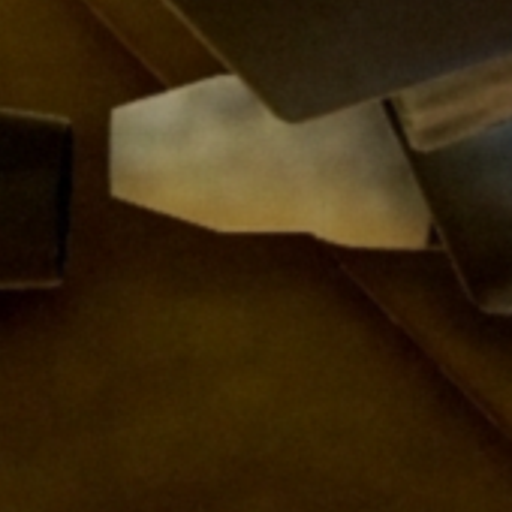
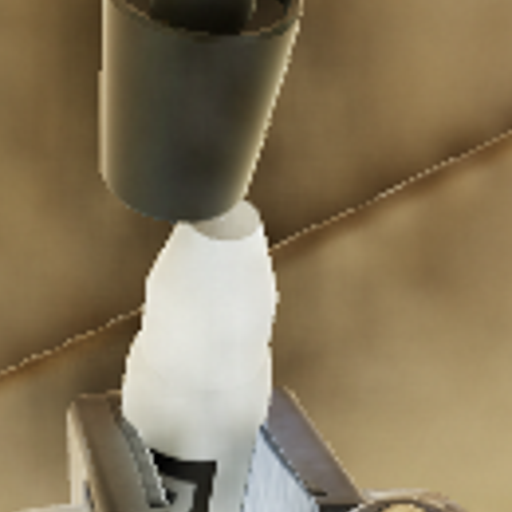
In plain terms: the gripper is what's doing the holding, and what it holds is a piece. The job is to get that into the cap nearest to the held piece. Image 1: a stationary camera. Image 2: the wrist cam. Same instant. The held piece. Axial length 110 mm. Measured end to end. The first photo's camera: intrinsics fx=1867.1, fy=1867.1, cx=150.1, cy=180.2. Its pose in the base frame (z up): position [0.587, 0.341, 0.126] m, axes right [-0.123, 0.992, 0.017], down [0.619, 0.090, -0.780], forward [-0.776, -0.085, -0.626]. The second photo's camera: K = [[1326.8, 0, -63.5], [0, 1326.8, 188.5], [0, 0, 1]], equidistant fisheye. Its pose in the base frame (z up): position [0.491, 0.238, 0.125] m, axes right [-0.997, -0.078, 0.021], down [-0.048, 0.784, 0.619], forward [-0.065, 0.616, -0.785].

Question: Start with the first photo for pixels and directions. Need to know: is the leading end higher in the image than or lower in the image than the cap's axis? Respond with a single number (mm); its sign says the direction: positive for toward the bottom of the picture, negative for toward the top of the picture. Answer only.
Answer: -5

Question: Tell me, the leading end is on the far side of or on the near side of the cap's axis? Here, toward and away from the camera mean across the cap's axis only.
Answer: Far side

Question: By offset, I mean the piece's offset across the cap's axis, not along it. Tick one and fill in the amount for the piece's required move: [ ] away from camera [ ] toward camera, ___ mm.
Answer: Toward camera, 3 mm

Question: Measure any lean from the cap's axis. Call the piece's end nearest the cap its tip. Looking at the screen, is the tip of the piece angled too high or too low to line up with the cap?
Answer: Too low

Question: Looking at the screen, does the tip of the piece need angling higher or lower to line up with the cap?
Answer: Higher
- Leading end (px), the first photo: [112, 152]
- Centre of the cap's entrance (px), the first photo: [61, 202]
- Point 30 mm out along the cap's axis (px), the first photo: [392, 222]
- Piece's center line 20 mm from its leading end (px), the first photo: [329, 154]
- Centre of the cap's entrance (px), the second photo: [174, 175]
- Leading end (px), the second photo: [222, 217]
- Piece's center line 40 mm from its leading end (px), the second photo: [183, 470]
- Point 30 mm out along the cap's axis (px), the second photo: [139, 375]
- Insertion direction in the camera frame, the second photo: [0.02, -0.78, -0.63]
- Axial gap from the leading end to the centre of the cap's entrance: 4 mm
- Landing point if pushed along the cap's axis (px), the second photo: [228, 186]
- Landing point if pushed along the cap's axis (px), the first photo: [67, 149]

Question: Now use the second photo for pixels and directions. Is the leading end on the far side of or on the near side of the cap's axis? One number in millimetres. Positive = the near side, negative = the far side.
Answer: 0
